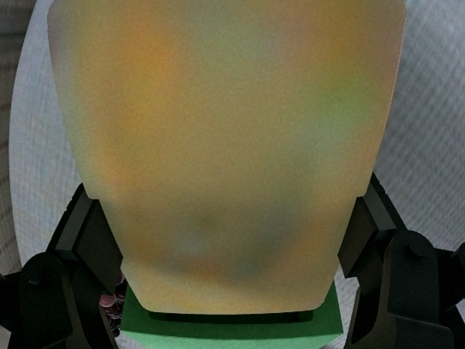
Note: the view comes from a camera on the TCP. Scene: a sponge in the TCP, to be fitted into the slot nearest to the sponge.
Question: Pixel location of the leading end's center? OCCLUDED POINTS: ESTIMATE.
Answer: [231, 284]

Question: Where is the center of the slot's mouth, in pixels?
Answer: [230, 290]

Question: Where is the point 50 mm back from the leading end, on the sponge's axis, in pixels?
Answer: [225, 189]

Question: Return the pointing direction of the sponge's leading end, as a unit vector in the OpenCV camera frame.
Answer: [-0.04, 0.79, 0.61]

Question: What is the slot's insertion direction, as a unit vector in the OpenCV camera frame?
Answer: [-0.08, 0.66, 0.75]

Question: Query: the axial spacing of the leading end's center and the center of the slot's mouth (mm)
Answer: 11 mm

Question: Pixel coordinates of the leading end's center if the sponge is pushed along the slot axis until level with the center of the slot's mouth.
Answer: [231, 293]

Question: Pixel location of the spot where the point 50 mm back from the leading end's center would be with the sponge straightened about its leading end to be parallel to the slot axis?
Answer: [229, 212]

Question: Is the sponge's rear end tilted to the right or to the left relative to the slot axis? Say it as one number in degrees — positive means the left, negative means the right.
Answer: 1.1

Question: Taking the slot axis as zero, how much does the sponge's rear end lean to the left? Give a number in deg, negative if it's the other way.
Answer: 1.1

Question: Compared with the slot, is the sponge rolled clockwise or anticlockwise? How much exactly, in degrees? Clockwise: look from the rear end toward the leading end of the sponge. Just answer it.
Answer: anticlockwise, 0.9°

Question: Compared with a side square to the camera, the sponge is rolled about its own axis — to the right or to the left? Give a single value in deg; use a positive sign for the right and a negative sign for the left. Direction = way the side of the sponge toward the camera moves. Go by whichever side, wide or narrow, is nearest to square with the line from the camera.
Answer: -3.5

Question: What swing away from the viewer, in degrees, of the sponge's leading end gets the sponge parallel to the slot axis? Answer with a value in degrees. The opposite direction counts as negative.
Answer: 11.3

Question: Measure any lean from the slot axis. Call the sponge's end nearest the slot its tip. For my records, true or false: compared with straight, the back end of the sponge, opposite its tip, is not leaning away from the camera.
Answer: False

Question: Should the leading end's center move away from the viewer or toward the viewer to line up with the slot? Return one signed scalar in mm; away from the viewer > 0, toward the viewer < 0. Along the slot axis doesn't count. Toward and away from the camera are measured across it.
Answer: 2

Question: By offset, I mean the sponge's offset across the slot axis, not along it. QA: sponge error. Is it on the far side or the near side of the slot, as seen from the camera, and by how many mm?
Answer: Near side, 2 mm

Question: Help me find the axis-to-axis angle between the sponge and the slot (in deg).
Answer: 11.4°
